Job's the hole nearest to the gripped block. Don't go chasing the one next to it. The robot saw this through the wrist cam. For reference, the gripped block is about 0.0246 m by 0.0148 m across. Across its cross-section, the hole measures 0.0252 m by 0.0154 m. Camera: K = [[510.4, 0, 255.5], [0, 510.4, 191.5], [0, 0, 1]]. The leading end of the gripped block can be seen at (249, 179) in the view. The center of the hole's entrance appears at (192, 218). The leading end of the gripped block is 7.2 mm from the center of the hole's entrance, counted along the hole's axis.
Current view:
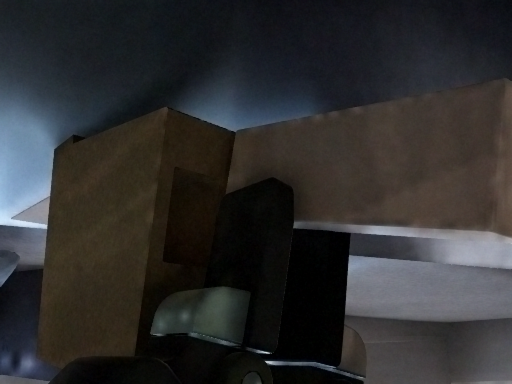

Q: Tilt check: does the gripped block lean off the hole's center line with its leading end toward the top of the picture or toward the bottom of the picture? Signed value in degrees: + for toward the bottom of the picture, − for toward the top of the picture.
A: -4
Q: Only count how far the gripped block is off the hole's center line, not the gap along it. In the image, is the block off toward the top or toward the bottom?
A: Top
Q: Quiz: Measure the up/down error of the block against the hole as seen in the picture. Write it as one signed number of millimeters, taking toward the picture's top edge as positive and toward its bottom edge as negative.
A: +8 mm
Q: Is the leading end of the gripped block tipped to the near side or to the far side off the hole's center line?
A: Far side
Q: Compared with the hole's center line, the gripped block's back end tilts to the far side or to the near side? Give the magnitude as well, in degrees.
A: 6 deg to the near side
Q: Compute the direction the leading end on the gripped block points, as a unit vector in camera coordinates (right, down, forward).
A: [-0.60, 0.01, 0.80]
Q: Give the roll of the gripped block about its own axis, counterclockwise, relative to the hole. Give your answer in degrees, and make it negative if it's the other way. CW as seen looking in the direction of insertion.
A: 0
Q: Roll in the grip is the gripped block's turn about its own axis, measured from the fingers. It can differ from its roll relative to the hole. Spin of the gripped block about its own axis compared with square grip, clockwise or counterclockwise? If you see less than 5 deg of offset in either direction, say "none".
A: Counterclockwise
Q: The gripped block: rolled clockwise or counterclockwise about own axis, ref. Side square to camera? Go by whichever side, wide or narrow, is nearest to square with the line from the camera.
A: Clockwise
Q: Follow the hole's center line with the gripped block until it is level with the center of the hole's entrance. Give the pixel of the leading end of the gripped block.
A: (233, 182)
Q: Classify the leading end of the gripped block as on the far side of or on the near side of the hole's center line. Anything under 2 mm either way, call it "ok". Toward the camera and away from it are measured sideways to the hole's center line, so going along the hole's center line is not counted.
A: Far side
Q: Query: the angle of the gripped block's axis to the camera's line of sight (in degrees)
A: 36
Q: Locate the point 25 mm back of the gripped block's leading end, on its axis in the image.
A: (311, 175)
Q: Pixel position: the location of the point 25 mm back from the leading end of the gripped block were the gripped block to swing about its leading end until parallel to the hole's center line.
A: (317, 167)
